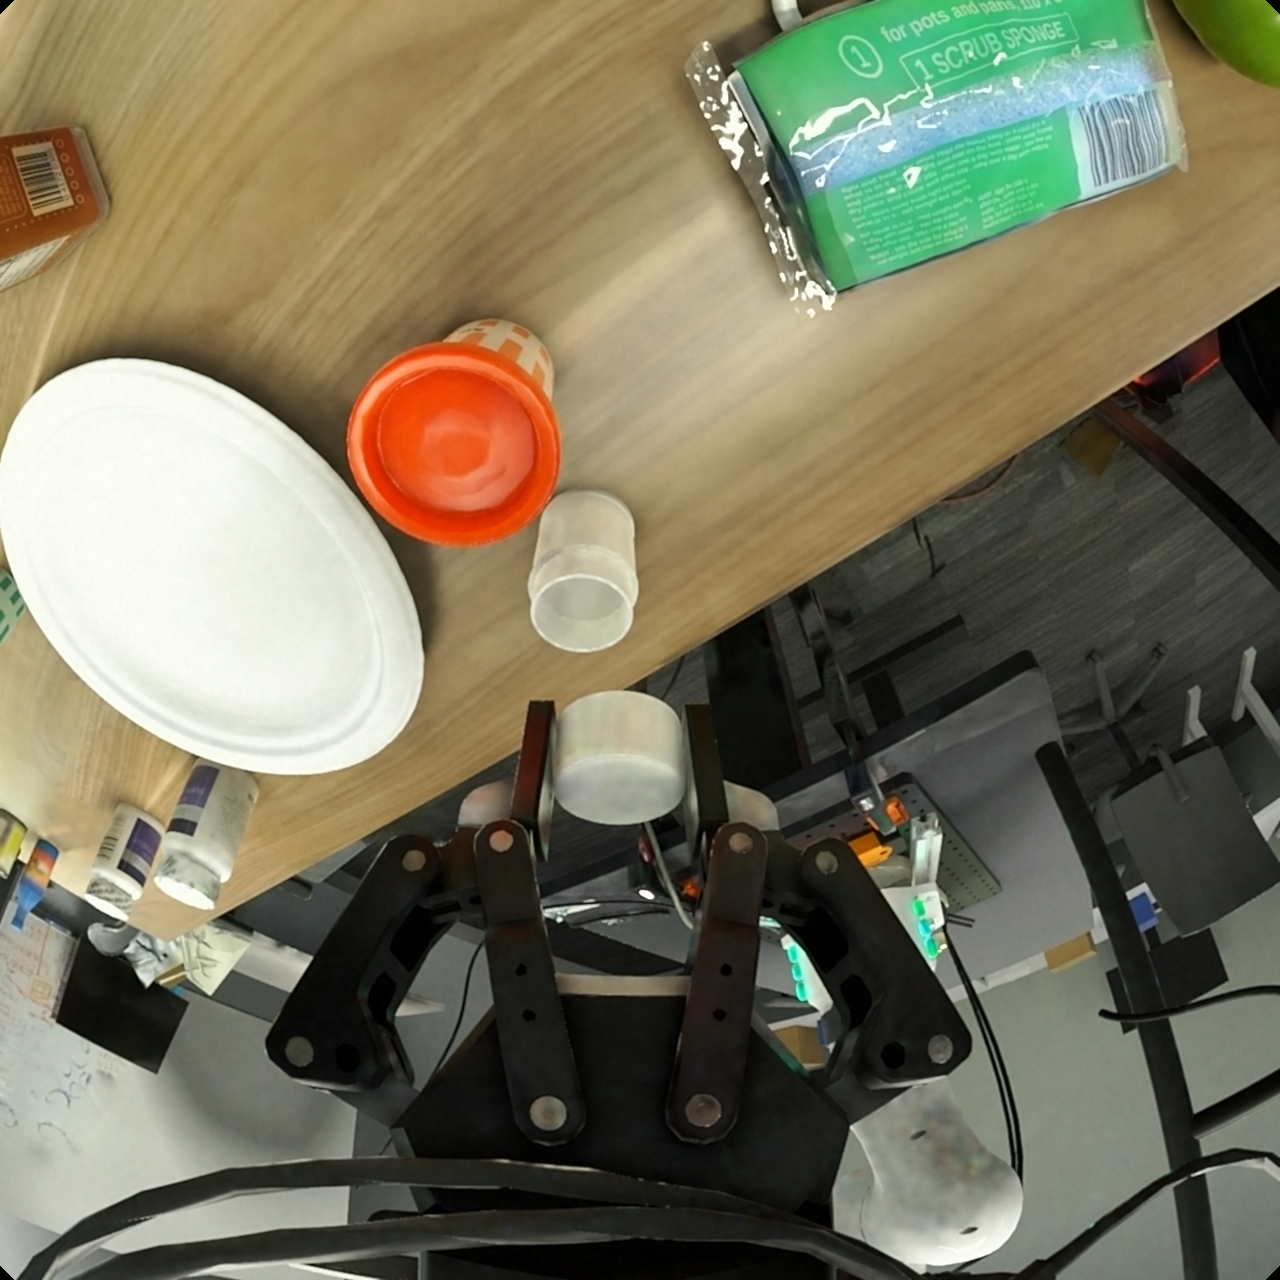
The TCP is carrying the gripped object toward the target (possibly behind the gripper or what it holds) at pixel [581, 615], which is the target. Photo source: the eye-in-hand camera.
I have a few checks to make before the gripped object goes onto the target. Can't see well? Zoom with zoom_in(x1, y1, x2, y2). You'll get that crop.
zoom_in(440, 550, 780, 890)
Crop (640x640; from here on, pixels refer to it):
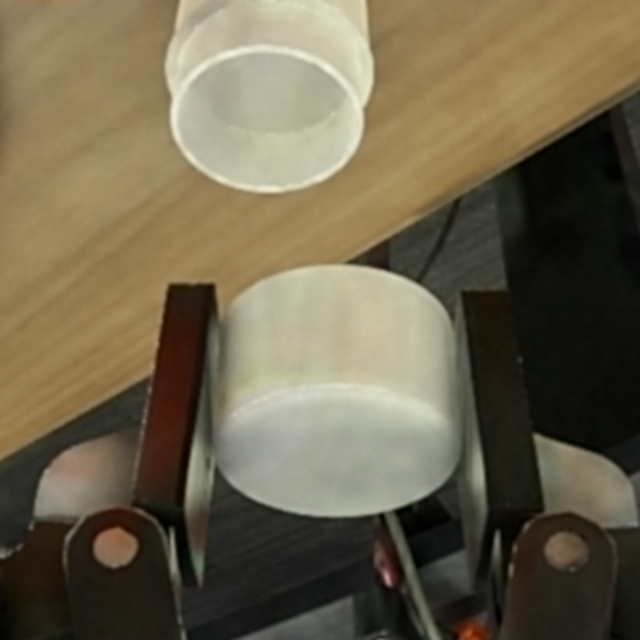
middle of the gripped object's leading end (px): (335, 340)
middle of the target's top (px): (265, 124)
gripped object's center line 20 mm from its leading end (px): (336, 463)
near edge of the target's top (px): (266, 45)
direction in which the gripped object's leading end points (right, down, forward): [-0.03, -0.70, 0.71]
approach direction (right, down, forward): [-0.02, -0.68, 0.73]
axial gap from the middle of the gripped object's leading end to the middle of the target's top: 33.2 mm
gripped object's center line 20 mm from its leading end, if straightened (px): (336, 461)
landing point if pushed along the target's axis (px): (335, 176)
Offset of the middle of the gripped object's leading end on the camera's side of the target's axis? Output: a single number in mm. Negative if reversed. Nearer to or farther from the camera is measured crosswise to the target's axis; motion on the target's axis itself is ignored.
-10.4
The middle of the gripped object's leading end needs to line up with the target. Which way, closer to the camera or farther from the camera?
closer
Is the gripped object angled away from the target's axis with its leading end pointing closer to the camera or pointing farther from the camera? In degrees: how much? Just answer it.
closer, 1°
